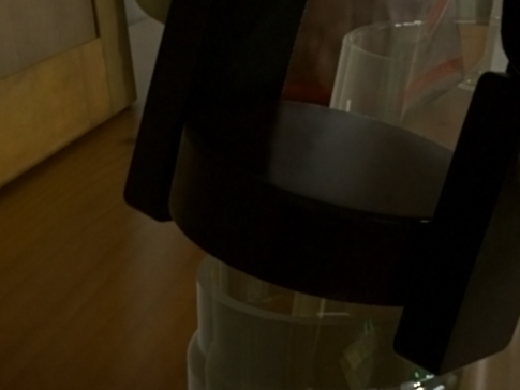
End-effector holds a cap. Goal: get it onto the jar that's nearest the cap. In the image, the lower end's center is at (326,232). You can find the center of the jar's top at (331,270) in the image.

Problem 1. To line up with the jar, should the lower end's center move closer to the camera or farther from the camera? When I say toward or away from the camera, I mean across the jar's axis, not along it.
Farther
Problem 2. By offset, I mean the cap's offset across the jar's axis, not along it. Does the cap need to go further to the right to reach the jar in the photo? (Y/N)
Y
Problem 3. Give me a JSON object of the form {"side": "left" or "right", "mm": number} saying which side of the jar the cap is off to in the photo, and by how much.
{"side": "left", "mm": 1}
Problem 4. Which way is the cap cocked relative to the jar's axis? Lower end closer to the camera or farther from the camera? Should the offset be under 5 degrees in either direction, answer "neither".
neither
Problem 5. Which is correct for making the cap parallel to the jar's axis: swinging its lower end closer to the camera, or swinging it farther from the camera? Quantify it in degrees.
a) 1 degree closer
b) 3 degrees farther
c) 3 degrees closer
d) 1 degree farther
c
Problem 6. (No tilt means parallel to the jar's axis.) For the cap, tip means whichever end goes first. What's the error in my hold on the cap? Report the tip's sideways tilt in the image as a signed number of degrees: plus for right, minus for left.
-12°
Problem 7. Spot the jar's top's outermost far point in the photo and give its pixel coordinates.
(332,227)
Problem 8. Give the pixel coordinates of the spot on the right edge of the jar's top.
(465,272)
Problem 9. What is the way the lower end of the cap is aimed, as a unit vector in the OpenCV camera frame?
[-0.25, 0.90, 0.37]
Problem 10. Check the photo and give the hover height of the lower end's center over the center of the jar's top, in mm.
7 mm
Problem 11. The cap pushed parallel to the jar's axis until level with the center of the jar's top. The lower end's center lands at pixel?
(325,276)
